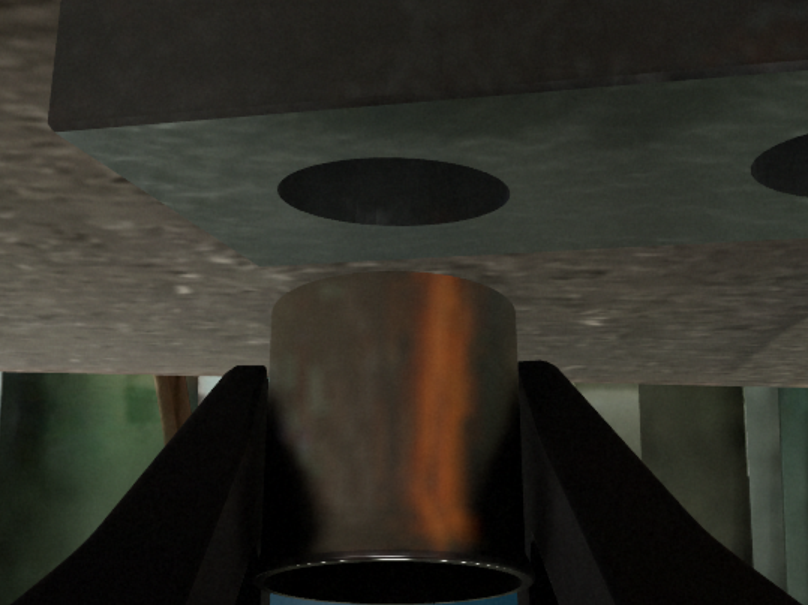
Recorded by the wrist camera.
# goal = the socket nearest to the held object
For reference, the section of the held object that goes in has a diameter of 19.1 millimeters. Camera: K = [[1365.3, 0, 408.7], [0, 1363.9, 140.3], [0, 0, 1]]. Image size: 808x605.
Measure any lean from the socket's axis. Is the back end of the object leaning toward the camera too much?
Yes

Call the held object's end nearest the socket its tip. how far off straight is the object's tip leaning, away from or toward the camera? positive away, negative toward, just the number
+8°

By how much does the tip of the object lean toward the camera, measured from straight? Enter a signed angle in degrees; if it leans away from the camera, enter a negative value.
-8°

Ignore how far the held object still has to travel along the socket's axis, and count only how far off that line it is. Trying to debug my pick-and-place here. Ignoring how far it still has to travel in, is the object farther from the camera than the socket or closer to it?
Closer

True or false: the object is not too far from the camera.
True
